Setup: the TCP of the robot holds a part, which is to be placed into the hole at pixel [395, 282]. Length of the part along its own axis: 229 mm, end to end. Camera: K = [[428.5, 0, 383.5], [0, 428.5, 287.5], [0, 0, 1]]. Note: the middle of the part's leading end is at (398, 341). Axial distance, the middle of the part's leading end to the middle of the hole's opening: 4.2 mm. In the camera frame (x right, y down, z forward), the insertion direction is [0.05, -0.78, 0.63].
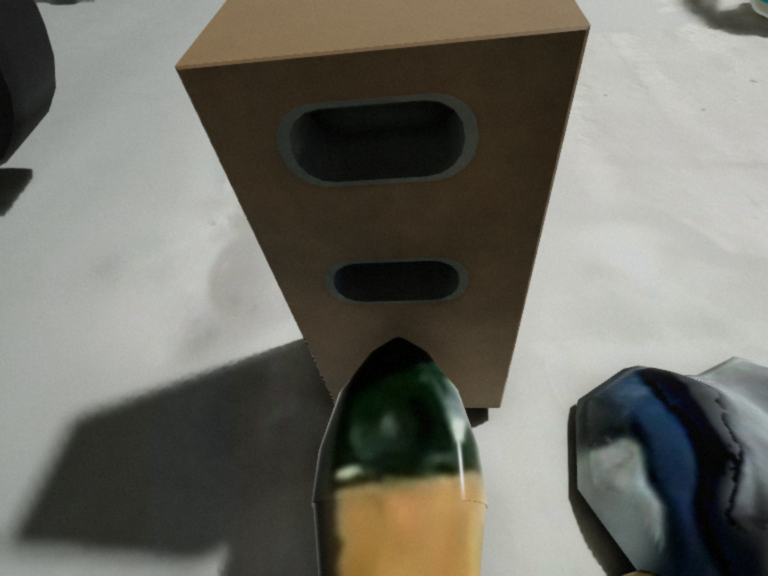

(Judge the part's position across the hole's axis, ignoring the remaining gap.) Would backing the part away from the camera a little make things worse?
Yes
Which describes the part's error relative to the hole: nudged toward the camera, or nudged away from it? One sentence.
It's nudged away from the camera.
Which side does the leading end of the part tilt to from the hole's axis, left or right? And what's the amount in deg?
1.5° left
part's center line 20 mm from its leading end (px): (398, 411)
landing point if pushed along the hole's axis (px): (399, 328)
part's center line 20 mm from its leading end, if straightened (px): (396, 411)
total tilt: 1.7°
